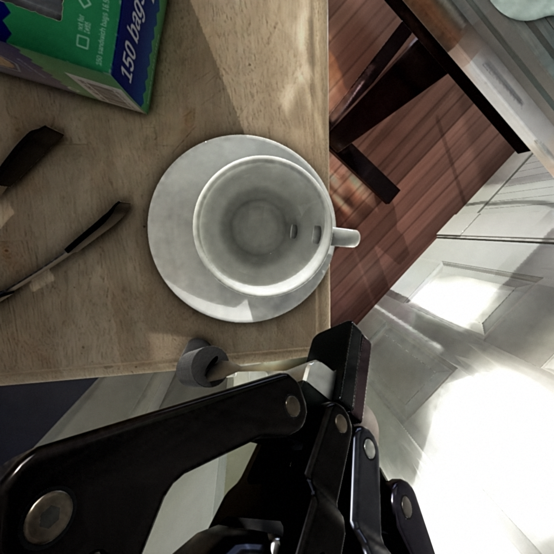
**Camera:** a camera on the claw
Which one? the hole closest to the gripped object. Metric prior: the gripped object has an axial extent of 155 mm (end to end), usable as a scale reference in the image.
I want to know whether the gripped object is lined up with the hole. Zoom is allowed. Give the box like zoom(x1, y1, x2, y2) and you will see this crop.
zoom(150, 320, 250, 420)
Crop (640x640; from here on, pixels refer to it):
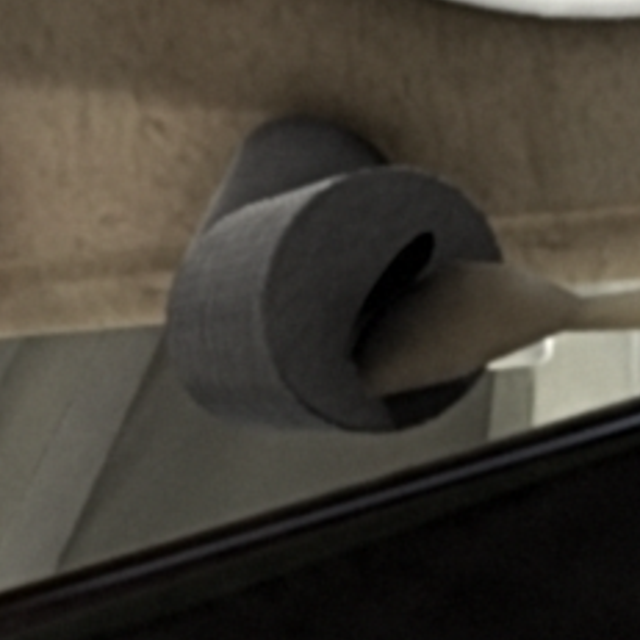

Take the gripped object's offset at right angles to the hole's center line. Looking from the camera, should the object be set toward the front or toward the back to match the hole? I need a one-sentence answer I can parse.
It should be set toward the back.

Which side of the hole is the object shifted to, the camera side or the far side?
The camera side, 4.5 mm.

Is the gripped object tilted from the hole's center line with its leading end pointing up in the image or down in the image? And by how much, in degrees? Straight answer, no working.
0°

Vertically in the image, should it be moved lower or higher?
Higher

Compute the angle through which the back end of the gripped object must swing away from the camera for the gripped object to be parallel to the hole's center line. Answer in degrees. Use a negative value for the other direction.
0
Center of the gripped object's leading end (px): (367, 331)
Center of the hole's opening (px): (390, 296)
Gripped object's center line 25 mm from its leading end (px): (438, 325)
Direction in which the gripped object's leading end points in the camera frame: [-0.53, 0.29, 0.80]
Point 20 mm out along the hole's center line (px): (447, 287)
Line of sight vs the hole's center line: 20°
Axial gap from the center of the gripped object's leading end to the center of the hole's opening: 3.3 mm
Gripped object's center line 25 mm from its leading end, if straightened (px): (440, 323)
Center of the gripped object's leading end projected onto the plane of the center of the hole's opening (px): (359, 332)
